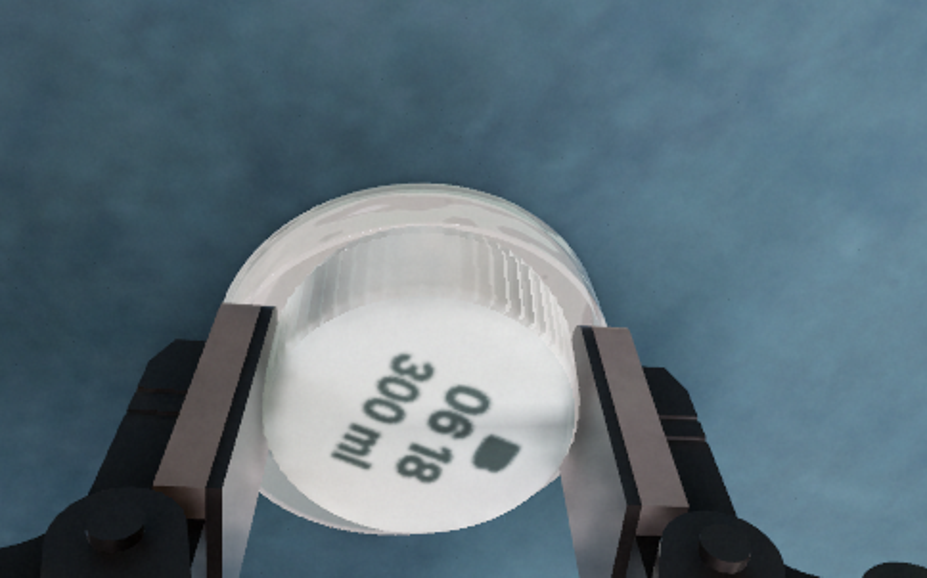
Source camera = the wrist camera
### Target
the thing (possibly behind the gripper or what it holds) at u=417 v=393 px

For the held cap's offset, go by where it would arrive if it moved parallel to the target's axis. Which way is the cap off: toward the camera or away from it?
Toward the camera, 11 mm.
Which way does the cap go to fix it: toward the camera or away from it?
Away from the camera, 11 mm.
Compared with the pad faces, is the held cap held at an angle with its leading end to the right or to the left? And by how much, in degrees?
0°
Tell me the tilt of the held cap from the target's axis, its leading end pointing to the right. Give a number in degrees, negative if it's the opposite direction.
5
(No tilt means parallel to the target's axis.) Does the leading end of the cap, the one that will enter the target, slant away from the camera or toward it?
away
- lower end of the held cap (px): [423, 342]
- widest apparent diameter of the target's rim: 394 px
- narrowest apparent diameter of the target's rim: 299 px
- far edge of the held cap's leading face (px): [435, 445]
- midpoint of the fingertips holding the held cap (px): [423, 395]
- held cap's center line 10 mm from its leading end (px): [423, 388]
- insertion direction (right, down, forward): [-0.16, -0.50, 0.85]
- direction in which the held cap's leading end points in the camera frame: [-0.07, -0.49, 0.87]
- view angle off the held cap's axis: 37°
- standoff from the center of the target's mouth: 2 mm
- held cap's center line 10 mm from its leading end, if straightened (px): [429, 389]
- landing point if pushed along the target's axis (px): [422, 332]
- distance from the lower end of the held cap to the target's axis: 12 mm
